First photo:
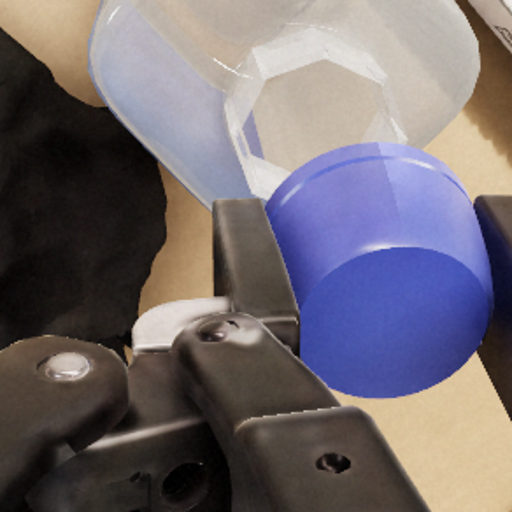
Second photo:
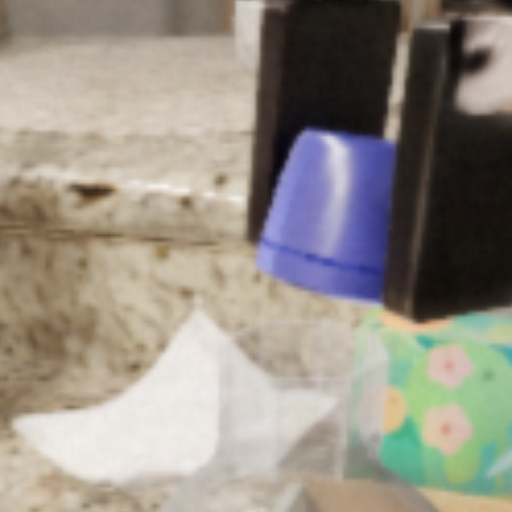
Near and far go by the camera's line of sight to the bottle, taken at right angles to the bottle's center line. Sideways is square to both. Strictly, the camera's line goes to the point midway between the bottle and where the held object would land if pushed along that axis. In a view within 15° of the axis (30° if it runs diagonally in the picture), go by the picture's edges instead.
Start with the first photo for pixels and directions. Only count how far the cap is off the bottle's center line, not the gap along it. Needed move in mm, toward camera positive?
15 mm
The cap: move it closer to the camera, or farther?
Closer
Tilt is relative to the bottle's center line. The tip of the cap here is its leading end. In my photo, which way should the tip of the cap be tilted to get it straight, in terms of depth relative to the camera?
Away from the camera
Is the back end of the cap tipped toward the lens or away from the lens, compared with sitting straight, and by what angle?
Away from the lens, 13.5°
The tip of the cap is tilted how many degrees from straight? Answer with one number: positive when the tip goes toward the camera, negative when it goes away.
+13.5°
